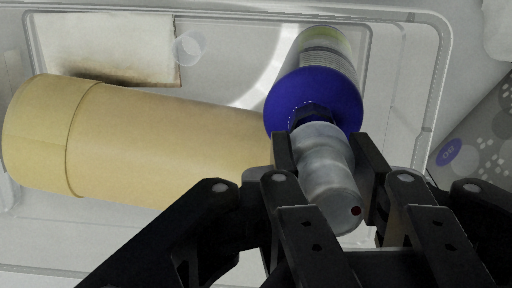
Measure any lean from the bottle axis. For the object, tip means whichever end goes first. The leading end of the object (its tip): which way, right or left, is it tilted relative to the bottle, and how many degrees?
Left, 7°
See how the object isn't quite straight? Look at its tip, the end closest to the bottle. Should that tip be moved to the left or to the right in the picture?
Right
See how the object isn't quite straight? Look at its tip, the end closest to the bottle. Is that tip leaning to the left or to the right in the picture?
Left
